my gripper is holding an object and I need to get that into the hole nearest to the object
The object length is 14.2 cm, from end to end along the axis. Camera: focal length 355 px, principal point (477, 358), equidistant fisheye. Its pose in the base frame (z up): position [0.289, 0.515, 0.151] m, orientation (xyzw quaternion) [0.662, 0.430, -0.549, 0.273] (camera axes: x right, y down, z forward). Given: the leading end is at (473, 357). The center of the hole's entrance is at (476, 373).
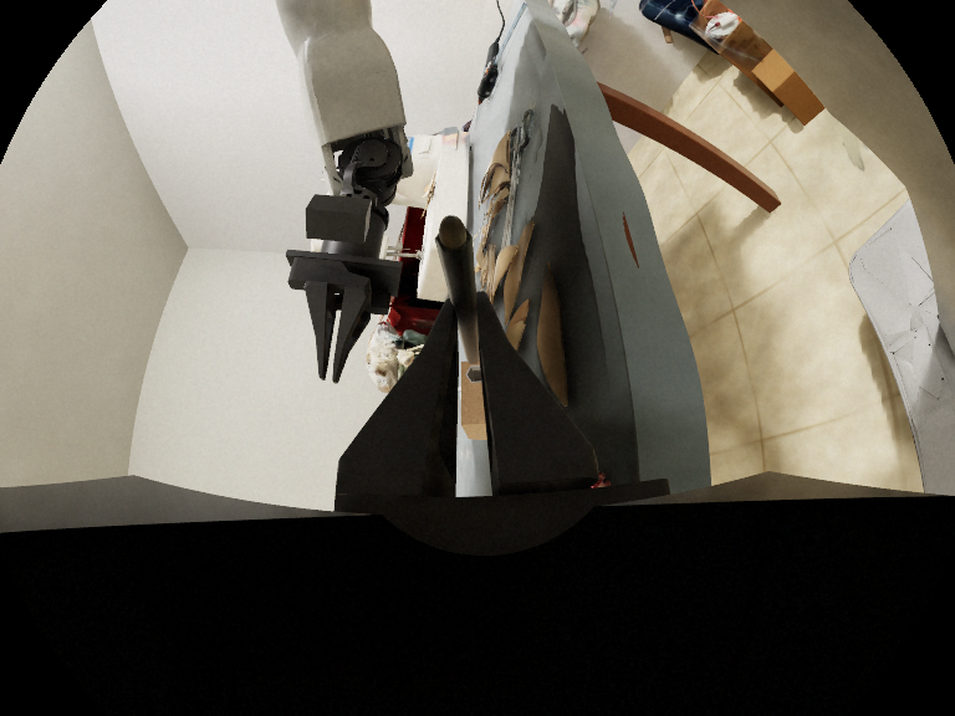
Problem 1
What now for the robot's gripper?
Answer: Swing the object's tail end 17 degrees further from the camera, pivoting on its leading end. Shift the object 1.1 mm to the left and 3.9 mm further from the camera. Then slide it straight in.
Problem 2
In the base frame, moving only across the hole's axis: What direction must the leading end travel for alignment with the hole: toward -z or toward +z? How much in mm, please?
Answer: 1.8 mm +z
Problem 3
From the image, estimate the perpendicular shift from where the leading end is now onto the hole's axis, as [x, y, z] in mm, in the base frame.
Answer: [-3.6, -0.7, 1.8]
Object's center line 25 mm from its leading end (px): (471, 347)
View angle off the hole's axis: 27 degrees
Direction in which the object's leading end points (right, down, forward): [0.02, 0.21, 0.98]
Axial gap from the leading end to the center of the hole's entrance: 28.8 mm
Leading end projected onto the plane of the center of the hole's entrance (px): (478, 378)
